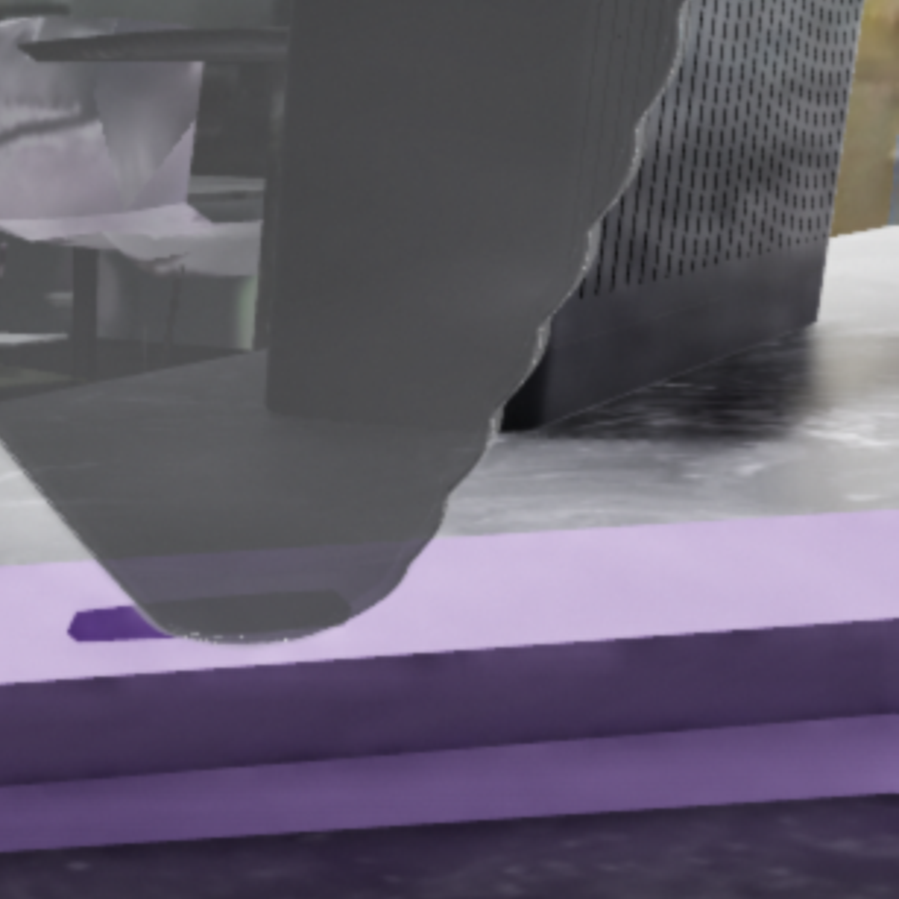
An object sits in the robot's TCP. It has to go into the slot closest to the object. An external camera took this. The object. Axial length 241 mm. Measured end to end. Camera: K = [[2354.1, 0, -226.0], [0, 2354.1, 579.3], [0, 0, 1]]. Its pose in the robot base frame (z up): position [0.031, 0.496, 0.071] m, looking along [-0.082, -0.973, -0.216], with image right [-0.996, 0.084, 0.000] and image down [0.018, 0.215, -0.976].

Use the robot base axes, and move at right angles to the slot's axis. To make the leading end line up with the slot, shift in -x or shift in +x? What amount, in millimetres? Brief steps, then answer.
Move right ≈ -4.3 mm, along [-1.00, -0.04, -0.08]
Move down in the image ≈ -3.1 mm, along [0.05, 0.56, -0.83]
x: -4.3 × -1.0 + -3.1 × 0.05 = 4.1 mm
=> +x, 4.1 mm

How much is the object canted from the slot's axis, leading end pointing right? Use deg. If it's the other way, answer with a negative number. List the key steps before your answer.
Leading end at x=277, y=641
50 mm back along its center line: x=264, y=247
If it were straight, that would be at x=568, y=353
The difference has a component of 267.5 px left
At about 15.8 px/mm, that's 267.5 / 15.8 = 16.9 mm
Its back end leans asin(16.9 / 50) = 20° that way, so its leading end points right
=> +20

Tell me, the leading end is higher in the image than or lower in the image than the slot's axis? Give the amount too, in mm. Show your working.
Leading end at x=277, y=641, slot at x=210, y=616
Gap along the axis ≈ 3.2 mm
Pushed straight in, it lands at x=264, y=654
Its miss has a component of 36.1 px down in the image
Scale that way ≈ 11.7 px/mm
Offset = 36.1 / 11.7 = 3.1 mm
=> Lower, 3.1 mm

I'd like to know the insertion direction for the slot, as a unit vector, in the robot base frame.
[0.08, -0.83, -0.56]

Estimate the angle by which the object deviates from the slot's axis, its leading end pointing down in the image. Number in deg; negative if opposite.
+9

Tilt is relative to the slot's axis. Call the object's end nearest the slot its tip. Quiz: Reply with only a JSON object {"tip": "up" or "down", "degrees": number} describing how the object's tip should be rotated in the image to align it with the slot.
{"tip": "up", "degrees": 9}

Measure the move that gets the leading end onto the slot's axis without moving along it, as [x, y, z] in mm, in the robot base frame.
[4.1, -1.6, 2.9]
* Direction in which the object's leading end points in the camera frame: [0.20, 0.50, 0.84]
